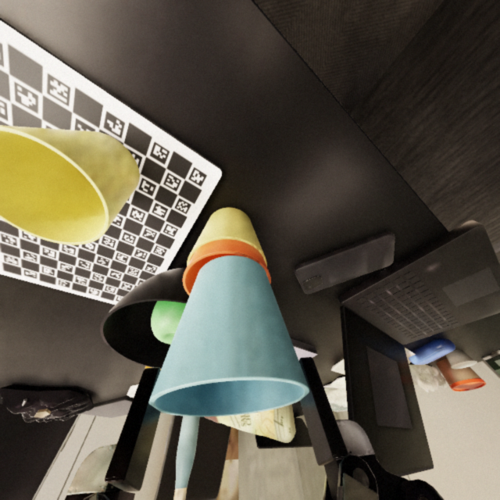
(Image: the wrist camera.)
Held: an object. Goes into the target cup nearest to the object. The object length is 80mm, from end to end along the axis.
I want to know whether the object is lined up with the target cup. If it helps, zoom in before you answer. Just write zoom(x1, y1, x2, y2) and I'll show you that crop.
zoom(120, 230, 360, 470)
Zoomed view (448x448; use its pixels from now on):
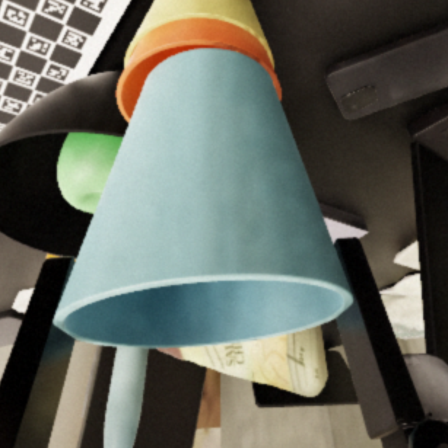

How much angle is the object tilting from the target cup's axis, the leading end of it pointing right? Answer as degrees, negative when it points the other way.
-1

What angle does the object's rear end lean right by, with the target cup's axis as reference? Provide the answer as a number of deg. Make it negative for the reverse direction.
+1

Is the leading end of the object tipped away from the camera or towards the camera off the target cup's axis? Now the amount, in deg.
towards, 2°

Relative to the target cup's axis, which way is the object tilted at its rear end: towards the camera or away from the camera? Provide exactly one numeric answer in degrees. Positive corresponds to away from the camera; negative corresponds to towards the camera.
+2

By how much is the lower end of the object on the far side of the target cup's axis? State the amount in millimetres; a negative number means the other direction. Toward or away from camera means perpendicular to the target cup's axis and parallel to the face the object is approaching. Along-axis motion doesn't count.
-11.3

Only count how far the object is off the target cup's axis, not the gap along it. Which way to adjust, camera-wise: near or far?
Far.

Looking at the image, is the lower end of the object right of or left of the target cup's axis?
right

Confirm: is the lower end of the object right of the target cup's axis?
yes
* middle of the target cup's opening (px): (200, 103)
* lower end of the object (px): (209, 93)
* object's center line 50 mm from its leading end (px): (209, 206)
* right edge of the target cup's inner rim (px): (275, 104)
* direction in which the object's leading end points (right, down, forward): [-0.07, -0.65, 0.76]
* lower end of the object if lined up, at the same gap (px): (200, 109)
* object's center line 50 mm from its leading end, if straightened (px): (207, 204)
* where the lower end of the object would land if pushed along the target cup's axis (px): (210, 87)
